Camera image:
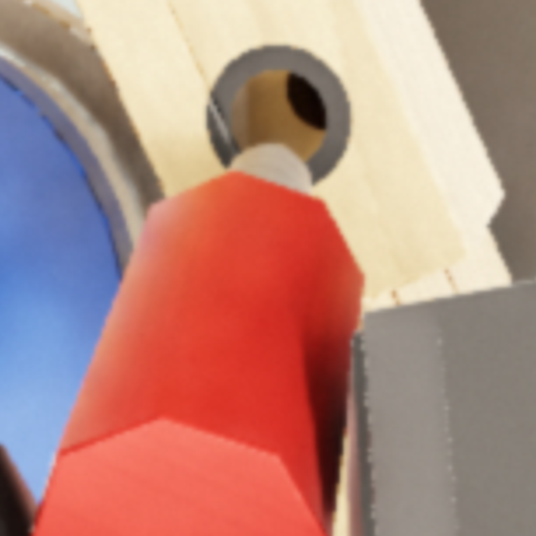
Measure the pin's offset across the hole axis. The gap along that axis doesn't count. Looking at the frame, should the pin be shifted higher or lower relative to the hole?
Higher

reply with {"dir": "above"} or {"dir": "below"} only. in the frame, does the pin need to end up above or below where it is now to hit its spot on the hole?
{"dir": "above"}

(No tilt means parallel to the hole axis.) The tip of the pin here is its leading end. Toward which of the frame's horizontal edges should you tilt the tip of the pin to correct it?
Toward the bottom edge

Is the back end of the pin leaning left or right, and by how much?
Right, 6°

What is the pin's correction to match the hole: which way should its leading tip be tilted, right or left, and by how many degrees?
Right, 6 degrees

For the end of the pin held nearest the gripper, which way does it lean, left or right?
right
